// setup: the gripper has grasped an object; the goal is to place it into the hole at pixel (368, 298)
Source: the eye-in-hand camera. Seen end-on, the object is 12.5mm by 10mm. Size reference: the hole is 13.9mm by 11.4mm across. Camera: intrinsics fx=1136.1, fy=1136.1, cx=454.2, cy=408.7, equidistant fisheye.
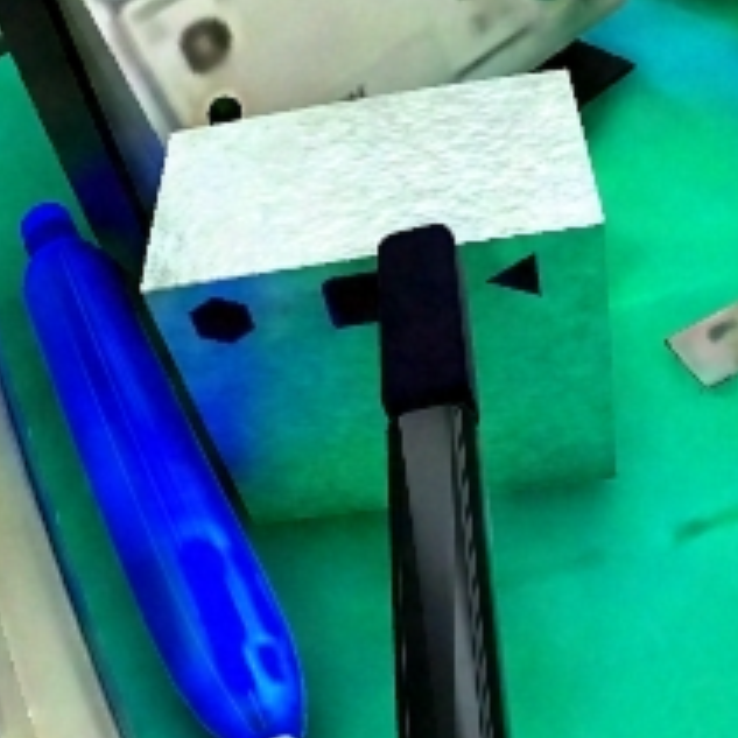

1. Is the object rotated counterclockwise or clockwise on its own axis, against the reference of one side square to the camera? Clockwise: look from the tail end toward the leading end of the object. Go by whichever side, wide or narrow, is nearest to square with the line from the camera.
Counterclockwise
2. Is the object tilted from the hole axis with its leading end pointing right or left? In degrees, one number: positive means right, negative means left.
0
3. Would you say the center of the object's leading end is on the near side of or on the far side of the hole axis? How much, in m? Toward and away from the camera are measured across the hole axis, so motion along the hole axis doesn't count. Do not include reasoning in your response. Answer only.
Near side, 0.0187 m
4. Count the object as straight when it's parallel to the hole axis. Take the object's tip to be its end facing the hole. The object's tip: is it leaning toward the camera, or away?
away
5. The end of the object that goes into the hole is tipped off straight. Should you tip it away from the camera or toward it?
toward
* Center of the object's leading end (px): x=419, y=246
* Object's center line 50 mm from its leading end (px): x=435, y=488
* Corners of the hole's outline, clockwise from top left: x=323, y=281, x=401, y=270, x=412, y=314, x=337, y=325
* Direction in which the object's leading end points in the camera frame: [-0.06, -0.73, 0.68]
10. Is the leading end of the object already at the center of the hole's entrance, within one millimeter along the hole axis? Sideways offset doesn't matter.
No
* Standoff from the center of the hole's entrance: 0.0074 m
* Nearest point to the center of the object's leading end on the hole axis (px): x=369, y=328
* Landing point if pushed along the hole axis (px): x=417, y=217
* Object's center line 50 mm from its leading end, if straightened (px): x=435, y=501
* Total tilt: 3°
